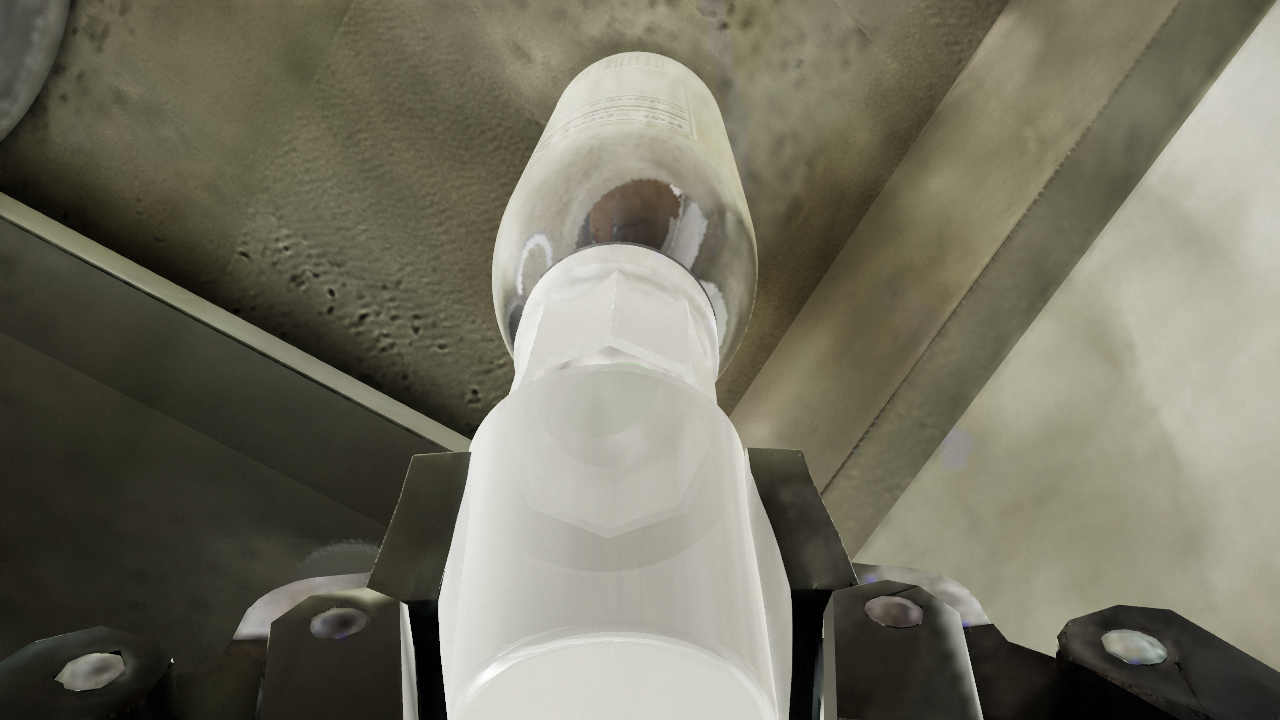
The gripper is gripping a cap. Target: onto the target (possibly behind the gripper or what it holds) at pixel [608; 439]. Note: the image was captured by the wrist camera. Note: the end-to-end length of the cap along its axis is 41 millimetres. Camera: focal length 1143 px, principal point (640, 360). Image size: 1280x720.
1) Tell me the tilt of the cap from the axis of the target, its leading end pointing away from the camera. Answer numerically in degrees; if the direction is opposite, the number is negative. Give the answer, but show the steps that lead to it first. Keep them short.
Leading end at (606, 477)
30 mm back along its center line: (611, 661)
If it were straight, that would be at (594, 612)
The difference has a component of 51.9 px away from the camera
At about 7.94 px/mm, that's 51.9 / 7.94 = 6.5 mm
Its rear end leans asin(6.5 / 30) = 13° that way, so its leading end points toward the camera
Answer: -13

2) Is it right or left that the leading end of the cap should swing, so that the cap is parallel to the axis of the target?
Right

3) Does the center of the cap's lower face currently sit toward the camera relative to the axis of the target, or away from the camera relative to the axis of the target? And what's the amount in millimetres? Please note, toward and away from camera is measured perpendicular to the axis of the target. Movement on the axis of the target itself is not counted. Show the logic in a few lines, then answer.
Leading end at (606, 477), target at (608, 439)
Gap along the axis ≈ 7.8 mm
Pushed straight on, it lands at (608, 450)
Its miss has a component of 10.9 px away from the camera
Scale that way ≈ 6.69 px/mm
Offset = 10.9 / 6.69 = 1.6 mm
Answer: 1.6 mm away

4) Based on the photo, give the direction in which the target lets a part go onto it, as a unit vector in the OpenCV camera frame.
[0.01, -0.37, 0.93]

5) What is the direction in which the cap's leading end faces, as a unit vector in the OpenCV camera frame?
[-0.04, -0.57, 0.82]

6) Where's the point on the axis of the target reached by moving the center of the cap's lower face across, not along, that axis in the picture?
(605, 466)

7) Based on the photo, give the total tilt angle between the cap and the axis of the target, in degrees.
13
